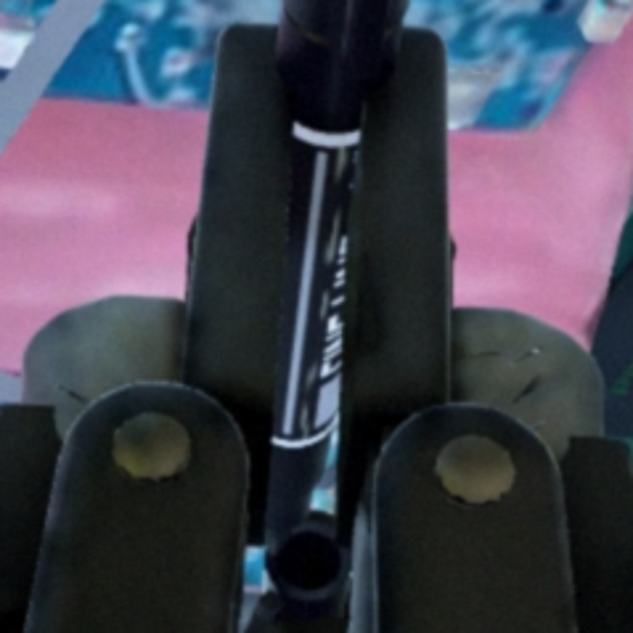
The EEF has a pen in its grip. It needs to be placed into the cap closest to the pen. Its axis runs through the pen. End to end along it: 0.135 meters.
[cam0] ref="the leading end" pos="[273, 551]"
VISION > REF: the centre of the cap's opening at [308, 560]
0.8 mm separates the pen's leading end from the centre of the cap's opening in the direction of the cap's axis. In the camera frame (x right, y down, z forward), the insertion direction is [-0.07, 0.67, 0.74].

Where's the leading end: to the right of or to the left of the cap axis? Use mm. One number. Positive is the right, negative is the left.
-4.5

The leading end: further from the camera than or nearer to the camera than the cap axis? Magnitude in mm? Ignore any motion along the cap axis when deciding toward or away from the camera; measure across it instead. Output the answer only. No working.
further, 0.1 mm

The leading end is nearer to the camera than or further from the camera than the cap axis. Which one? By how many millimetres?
further, 0.1 mm

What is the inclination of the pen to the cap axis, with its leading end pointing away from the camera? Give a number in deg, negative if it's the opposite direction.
6

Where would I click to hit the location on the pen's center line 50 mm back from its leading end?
[298, 359]

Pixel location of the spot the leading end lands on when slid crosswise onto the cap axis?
[309, 557]

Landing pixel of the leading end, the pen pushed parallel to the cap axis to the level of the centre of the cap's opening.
[272, 554]

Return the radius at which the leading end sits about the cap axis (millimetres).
4.5 mm
